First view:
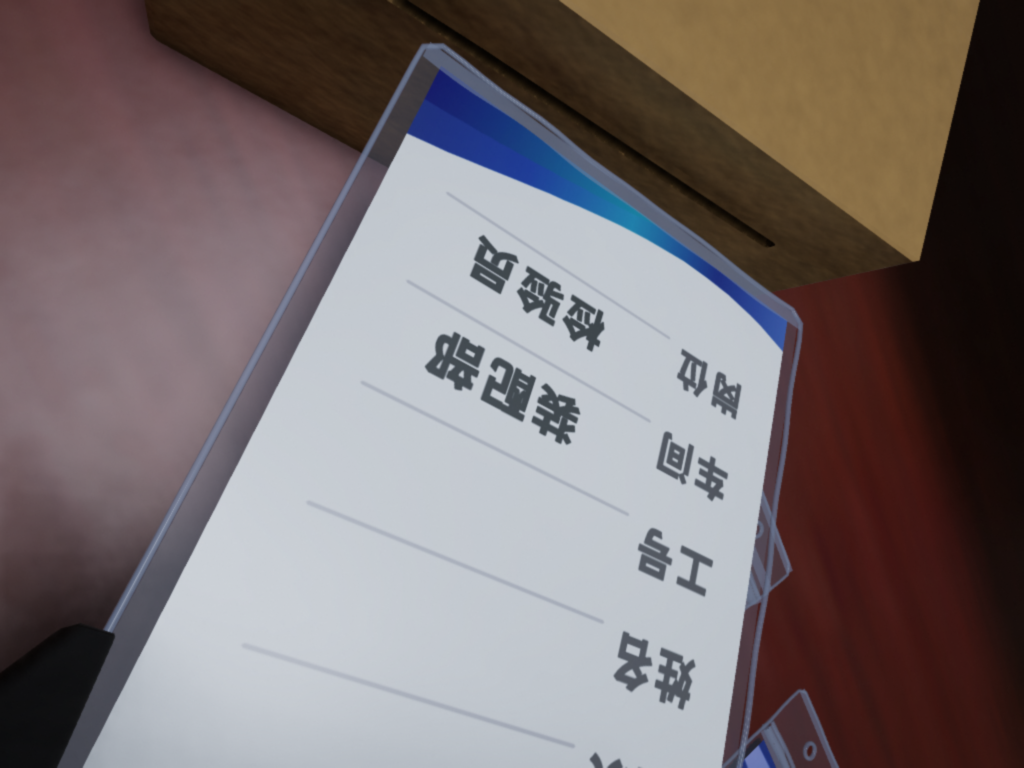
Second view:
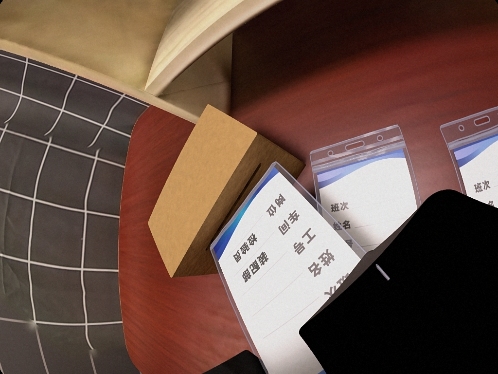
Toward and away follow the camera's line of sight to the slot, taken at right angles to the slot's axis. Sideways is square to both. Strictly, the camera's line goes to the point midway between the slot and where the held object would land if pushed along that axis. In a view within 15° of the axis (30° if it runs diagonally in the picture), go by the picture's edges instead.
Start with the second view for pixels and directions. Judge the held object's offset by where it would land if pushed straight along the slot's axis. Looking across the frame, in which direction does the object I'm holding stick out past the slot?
To the right.
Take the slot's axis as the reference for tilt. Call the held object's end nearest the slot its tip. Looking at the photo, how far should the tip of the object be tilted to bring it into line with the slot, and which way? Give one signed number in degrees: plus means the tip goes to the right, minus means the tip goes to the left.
-9°
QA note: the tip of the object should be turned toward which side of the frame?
Left
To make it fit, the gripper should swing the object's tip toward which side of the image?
Left
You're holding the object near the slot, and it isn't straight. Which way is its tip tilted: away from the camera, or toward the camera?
away
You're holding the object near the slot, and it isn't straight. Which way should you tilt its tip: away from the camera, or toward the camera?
toward
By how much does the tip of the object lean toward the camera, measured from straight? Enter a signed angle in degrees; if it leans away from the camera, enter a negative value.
-9°
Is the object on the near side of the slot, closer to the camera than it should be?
Yes
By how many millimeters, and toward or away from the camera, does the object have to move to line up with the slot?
6.9 mm away from the camera.
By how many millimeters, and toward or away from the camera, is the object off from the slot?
6.9 mm toward the camera.
